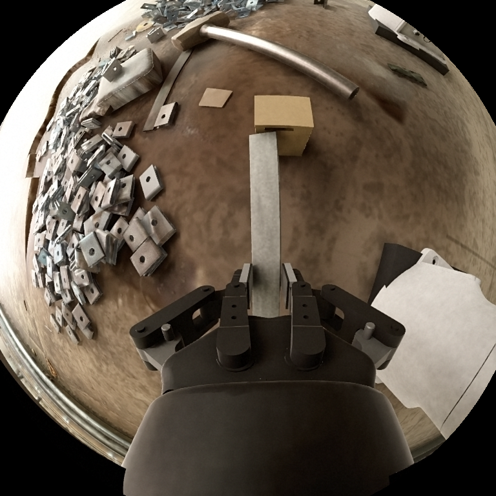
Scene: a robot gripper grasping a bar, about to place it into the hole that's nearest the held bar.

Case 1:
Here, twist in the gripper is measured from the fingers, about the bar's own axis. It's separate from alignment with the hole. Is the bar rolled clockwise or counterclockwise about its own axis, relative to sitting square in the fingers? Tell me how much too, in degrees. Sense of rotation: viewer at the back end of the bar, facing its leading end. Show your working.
Across its leading end, its midline runs from [249, 135] to [276, 131]
Square in the fingers, that would run from [248, 134] to [277, 133]
So it's rolled about 16° counterclockwise
Answer: counterclockwise, 16 degrees

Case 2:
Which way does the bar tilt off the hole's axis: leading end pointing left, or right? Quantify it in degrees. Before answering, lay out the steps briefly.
Leading end at [263, 133]
50 mm back along its center line: [265, 187]
If it were straight, that would be at [263, 187]
The difference has a component of 1.6 px right
At about 1.23 px/mm, that's 1.6 / 1.23 = 1.3 mm
Its back end leans asin(1.3 / 50) = 1° that way, so its leading end points left
Answer: left, 1 degree

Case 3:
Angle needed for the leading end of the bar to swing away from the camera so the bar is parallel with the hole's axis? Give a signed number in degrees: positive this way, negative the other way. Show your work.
If it were straight, the bar would be seen about 60° from end-on
It's seen about 63° from end-on
Its back end leans 63 - 60 = 3° away from the camera, so its leading end points towards the camera
Answer: 3

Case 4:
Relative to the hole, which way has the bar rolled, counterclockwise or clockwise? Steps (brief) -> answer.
Across its leading end, its midline runs from [249, 135] to [276, 131]
Matched to the hole, that would run from [248, 134] to [277, 133]
So it's rolled about 15° counterclockwise
Answer: counterclockwise
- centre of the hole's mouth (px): [279, 129]
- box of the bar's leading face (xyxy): [248, 130, 277, 136]
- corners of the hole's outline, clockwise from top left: [264, 127], [294, 128], [294, 131], [264, 130]
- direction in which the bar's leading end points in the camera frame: [-0.02, -0.99, -0.12]
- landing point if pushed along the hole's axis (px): [263, 132]
